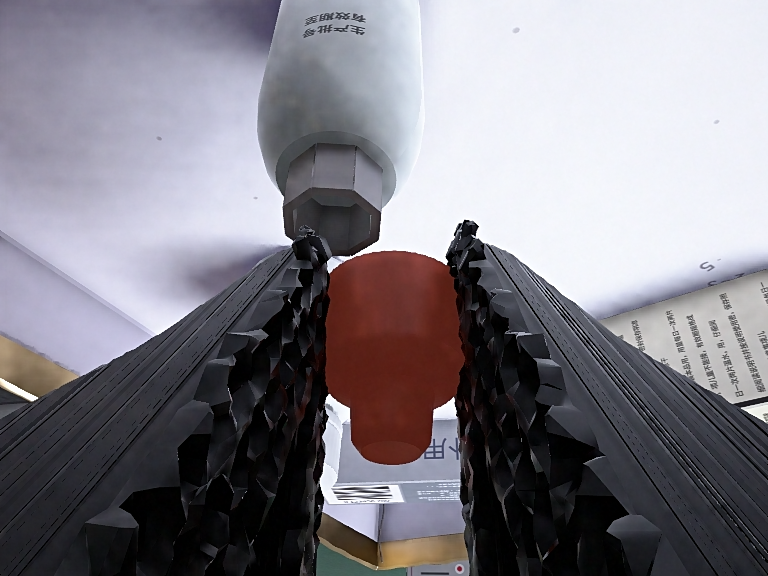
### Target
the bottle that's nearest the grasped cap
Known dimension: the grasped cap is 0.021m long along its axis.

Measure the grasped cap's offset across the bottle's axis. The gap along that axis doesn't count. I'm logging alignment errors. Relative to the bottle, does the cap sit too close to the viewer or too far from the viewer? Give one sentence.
It sits too far from the viewer.

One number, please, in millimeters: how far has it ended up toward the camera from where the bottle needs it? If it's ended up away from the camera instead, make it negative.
-1.0 mm

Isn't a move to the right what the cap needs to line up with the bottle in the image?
No

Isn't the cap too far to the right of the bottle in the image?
Yes
